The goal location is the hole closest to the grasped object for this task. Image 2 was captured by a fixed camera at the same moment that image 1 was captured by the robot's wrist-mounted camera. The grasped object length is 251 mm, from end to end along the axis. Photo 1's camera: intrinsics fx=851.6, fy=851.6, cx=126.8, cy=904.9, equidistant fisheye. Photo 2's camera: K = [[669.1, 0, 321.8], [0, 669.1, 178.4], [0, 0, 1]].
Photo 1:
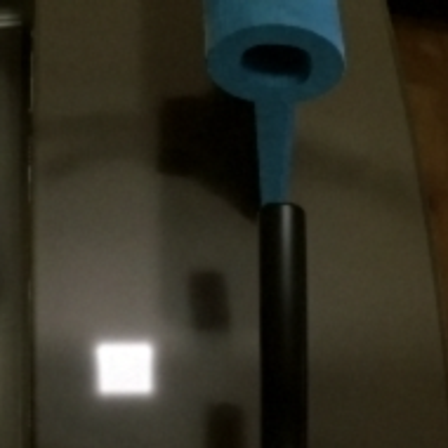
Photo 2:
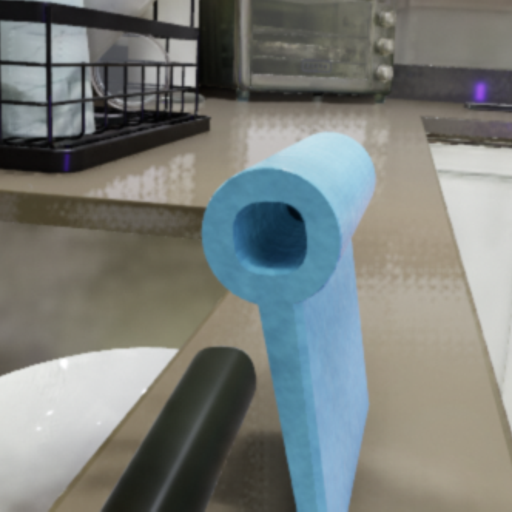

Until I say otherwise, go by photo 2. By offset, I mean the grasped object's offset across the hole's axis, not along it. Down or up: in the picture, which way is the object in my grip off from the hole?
down

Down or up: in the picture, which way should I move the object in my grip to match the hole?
up

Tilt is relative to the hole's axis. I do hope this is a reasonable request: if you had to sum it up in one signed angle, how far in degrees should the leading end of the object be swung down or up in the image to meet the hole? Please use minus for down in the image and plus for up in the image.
-8°
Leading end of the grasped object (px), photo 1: (281, 208)
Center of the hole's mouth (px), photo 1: (276, 66)
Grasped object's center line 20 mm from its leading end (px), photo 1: (283, 312)
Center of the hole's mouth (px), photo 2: (269, 238)
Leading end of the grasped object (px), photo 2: (227, 368)
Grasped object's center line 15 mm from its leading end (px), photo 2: (184, 452)
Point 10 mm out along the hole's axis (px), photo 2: (252, 255)
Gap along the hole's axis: 0.026 m
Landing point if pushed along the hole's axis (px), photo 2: (277, 297)
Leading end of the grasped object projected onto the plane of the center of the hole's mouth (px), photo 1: (274, 99)

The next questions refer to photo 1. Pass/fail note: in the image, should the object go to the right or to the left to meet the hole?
To the right

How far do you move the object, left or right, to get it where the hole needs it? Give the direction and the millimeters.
1 mm right
